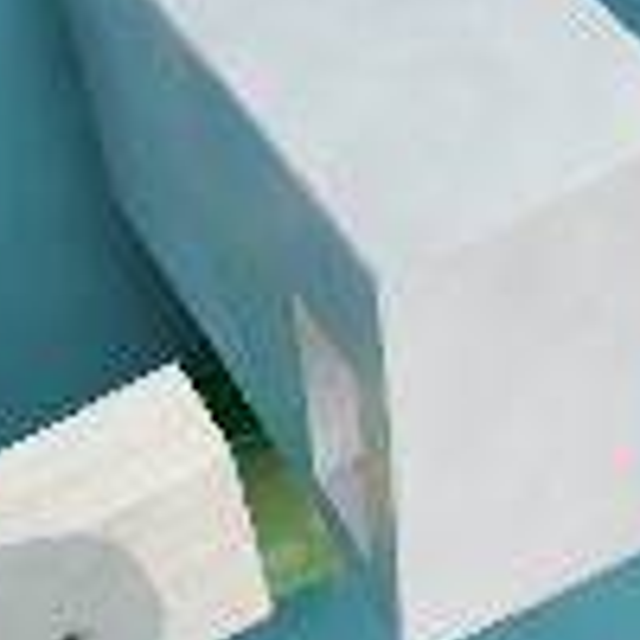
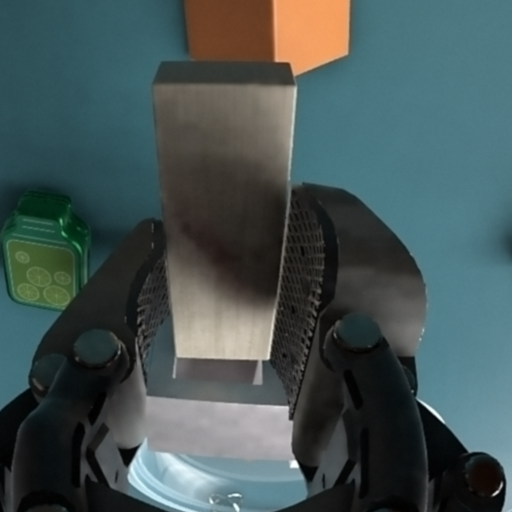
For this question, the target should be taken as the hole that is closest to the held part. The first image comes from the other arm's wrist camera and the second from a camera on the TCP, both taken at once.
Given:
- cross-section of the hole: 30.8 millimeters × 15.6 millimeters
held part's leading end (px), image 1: (227, 490)
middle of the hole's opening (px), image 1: (334, 430)
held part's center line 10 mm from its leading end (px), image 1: (149, 530)
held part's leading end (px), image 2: (222, 341)
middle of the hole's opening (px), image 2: (218, 363)
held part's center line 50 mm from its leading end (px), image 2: (224, 219)
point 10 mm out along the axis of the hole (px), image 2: (221, 346)
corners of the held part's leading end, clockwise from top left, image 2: (179, 323), (267, 325), (269, 360), (175, 357)
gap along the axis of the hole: 14.6 mm
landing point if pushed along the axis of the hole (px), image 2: (218, 367)
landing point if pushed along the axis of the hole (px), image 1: (340, 439)
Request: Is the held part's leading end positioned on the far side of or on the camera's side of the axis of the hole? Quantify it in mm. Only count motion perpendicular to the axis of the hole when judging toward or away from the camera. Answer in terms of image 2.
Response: camera's side, 1.6 mm
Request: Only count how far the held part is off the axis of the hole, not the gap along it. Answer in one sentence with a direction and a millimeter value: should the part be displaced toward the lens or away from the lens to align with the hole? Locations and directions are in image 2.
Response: It should be displaced 1.6 mm away from the lens.
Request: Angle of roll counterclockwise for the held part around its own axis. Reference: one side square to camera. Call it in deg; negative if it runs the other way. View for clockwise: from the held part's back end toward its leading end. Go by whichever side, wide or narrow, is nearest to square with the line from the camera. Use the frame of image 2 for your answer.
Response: -1.2
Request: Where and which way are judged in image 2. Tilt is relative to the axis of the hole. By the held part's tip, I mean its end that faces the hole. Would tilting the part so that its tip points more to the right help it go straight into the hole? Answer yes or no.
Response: no
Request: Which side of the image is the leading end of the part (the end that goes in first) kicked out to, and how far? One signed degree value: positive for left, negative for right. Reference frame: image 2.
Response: -4.8°
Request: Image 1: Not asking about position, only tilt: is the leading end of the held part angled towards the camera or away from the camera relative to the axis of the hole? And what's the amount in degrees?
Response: towards, 3.7°
